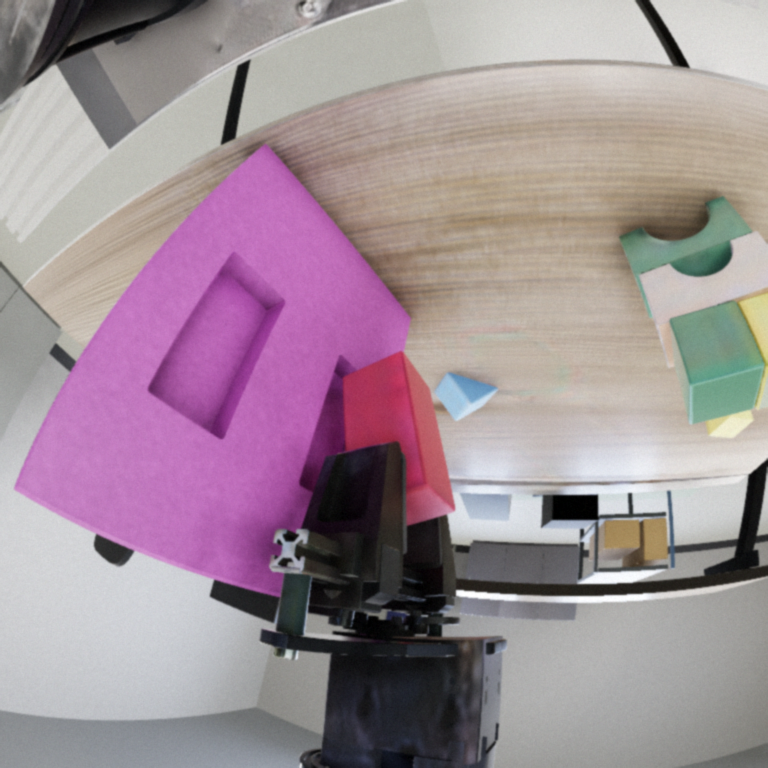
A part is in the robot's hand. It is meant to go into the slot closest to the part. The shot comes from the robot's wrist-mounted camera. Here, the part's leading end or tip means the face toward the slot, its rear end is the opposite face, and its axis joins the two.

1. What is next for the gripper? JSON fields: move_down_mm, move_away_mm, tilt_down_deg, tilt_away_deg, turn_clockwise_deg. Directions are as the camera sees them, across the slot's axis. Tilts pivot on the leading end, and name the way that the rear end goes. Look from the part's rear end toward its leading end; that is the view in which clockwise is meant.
{"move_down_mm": -9.7, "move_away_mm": 1.7, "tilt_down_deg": 14, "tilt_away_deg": -14, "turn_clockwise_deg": 1}

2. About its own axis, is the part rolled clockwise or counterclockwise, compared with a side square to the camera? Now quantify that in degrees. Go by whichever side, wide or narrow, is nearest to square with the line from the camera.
34.4 degrees clockwise

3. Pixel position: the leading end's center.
(363, 452)

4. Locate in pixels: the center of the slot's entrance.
(342, 430)

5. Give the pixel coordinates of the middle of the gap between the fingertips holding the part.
(393, 468)

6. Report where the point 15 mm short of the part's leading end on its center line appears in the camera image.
(396, 439)

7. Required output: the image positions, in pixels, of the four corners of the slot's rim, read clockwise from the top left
(339, 353), (377, 389), (347, 510), (298, 484)

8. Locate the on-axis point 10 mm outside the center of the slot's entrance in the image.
(361, 428)

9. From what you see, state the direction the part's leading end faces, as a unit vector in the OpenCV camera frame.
[-0.88, 0.38, 0.30]

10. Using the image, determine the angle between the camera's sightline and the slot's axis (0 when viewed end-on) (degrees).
49.1

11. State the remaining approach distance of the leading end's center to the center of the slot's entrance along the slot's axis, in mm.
11.1 mm

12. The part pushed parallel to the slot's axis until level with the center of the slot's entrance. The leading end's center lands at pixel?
(342, 453)

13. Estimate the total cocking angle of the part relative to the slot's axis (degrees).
19.4
